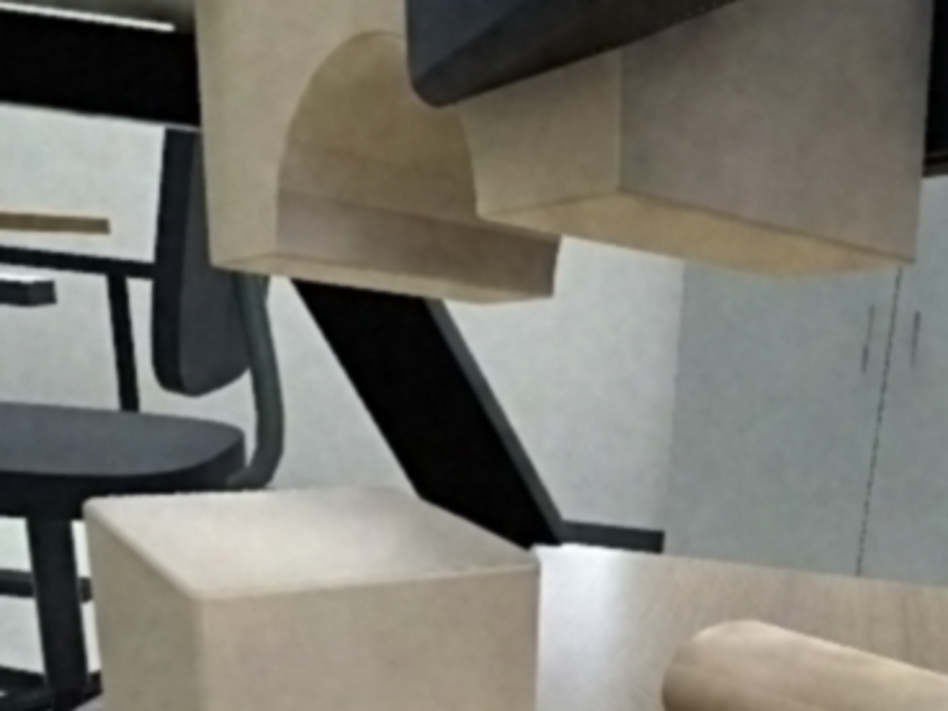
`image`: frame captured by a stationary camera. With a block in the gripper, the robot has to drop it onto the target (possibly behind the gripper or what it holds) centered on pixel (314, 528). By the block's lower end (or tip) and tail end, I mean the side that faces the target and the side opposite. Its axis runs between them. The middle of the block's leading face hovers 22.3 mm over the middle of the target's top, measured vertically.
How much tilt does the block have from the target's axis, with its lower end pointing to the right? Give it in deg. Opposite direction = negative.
+1

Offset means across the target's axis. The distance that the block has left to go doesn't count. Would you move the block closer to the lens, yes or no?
Yes

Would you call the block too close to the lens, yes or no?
No

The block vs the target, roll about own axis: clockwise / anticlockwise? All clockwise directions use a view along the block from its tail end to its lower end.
Anticlockwise

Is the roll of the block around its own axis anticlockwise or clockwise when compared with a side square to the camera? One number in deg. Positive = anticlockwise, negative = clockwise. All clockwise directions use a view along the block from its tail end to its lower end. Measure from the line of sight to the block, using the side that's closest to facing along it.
+34

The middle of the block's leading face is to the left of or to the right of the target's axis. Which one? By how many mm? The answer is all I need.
17.2 mm right

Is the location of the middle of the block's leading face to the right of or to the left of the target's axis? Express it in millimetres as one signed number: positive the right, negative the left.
+17.2

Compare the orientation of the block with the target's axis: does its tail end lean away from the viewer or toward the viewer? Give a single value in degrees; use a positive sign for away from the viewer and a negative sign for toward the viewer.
+9

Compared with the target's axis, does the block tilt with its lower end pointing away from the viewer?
No

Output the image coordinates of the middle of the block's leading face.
[527, 266]

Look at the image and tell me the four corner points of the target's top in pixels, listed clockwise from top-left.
[71, 495], [396, 484], [561, 561], [192, 594]

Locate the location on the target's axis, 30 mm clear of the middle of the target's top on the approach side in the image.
[300, 131]

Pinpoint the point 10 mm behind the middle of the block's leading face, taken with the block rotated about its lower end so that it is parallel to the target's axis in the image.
[531, 137]

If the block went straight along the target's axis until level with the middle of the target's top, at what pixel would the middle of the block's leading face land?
[520, 523]

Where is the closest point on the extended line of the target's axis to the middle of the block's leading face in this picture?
[304, 243]
